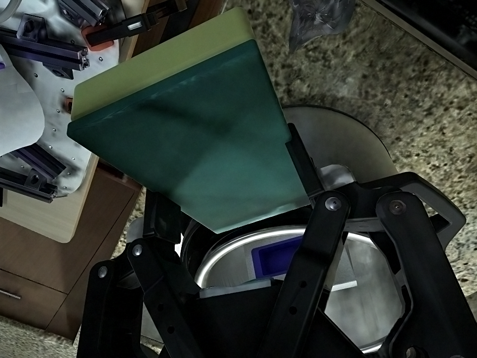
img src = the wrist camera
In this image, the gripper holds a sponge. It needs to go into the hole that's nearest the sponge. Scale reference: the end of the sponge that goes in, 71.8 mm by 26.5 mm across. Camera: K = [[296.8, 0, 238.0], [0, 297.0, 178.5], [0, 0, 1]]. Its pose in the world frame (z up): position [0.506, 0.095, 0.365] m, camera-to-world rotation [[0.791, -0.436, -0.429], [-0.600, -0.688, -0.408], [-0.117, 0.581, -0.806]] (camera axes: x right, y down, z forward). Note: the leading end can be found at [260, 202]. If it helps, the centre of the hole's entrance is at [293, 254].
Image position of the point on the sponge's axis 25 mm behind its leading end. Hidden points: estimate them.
[249, 188]

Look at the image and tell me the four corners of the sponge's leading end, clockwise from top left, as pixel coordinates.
[211, 202], [304, 169], [316, 202], [216, 234]

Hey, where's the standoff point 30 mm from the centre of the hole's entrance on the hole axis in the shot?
[286, 248]

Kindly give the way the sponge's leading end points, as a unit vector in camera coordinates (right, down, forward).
[0.34, 0.42, 0.84]

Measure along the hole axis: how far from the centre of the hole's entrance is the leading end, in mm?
Unclear at this size: probably 104 to 138 mm. A closer look would settle it.

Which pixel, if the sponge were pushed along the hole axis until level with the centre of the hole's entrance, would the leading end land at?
[296, 245]

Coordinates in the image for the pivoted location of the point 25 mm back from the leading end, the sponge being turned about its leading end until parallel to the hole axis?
[248, 188]

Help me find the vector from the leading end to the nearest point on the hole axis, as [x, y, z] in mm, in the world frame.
[-6.2, -2.4, 7.7]

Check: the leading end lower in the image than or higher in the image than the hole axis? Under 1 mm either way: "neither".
higher

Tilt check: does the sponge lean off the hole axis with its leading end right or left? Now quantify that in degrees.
1° left

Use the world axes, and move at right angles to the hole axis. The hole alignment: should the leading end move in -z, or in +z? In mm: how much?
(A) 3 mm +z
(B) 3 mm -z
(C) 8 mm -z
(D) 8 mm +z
D

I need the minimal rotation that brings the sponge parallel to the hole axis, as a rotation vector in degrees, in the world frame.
[0, 0, 1]

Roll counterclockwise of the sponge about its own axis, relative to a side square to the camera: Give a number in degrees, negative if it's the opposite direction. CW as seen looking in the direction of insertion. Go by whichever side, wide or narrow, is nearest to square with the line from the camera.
-22
